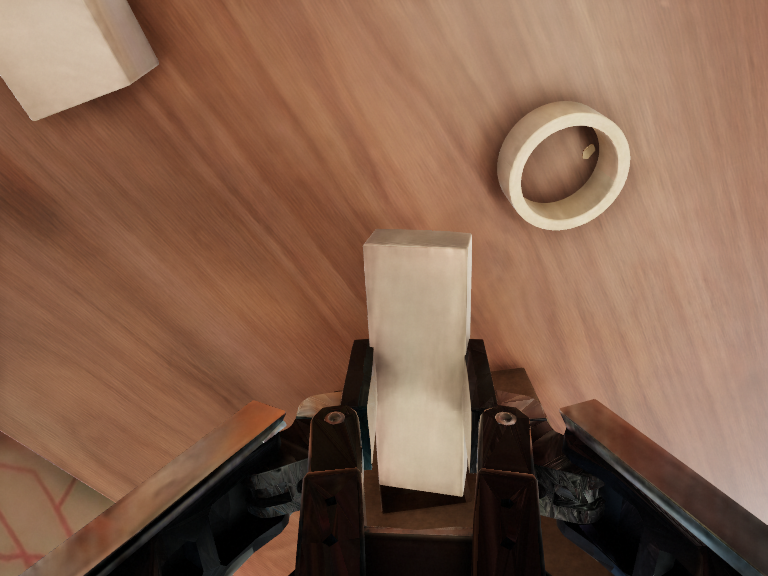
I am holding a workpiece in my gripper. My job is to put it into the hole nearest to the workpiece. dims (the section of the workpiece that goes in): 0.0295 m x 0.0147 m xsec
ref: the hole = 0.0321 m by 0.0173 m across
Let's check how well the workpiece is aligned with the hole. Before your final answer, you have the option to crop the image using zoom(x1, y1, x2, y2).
zoom(200, 130, 640, 570)
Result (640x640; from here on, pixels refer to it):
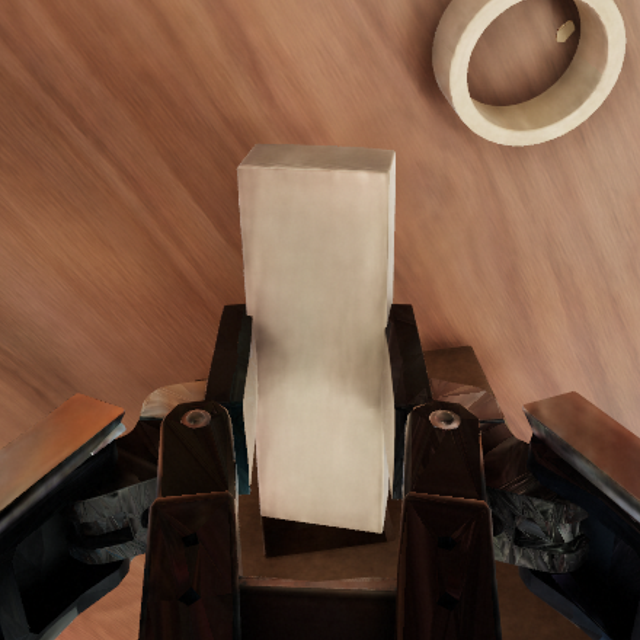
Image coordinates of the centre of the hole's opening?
[325, 518]
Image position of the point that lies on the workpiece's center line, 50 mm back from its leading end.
[319, 329]
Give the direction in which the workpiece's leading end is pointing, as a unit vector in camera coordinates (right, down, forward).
[0.06, 0.91, 0.42]
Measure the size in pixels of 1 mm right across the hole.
4.0
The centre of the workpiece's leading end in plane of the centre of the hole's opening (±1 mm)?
no
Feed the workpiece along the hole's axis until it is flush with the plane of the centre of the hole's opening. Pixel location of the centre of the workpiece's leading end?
[326, 519]
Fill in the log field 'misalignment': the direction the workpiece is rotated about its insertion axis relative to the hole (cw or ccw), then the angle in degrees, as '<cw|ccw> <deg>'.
cw 18.3
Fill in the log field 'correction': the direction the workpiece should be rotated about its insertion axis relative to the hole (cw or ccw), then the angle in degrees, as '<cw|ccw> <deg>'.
ccw 18.3
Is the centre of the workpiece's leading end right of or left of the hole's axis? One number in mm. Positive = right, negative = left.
0
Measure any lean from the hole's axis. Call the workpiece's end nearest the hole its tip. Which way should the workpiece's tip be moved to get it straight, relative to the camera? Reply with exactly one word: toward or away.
away
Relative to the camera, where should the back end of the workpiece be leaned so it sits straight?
Toward the camera
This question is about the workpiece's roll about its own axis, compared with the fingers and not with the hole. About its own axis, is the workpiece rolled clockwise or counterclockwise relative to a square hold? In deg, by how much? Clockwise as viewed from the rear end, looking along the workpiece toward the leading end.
clockwise, 10.2°
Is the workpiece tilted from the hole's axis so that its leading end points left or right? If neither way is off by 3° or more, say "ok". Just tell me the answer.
ok
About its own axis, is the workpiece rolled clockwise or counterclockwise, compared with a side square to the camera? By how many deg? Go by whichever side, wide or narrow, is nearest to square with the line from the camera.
clockwise, 10.9°
